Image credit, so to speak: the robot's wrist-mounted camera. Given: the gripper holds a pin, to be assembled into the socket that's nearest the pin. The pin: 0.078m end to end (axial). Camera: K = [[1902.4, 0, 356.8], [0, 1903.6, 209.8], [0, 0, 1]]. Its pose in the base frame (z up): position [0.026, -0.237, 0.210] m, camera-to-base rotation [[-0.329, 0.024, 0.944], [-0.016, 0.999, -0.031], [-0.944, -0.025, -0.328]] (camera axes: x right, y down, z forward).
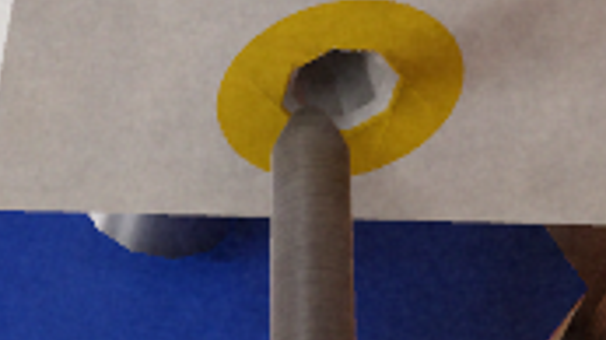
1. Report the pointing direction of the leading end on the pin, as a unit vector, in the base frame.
[0.56, -0.81, -0.16]
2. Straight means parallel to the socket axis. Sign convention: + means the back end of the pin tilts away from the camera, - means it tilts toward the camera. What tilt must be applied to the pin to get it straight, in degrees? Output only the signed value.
-2
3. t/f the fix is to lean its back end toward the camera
true
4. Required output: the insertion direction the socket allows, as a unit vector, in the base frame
[0.66, -0.75, 0.00]
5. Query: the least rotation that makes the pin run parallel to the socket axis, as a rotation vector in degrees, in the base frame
[-7, -6, 7]
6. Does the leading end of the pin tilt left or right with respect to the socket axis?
Right
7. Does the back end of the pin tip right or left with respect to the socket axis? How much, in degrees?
Left, 11 deg
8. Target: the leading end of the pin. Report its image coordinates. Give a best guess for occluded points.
(310, 116)
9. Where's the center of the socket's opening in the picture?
(341, 93)
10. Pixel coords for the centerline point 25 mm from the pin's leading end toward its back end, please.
(312, 318)
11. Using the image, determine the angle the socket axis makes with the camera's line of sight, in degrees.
46 deg
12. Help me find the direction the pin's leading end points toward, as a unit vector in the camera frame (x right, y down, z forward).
[-0.02, -0.80, 0.60]
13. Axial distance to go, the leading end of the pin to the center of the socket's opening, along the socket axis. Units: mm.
1 mm
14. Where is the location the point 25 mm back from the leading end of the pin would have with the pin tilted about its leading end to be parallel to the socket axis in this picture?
(360, 303)
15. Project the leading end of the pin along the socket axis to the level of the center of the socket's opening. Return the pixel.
(308, 109)
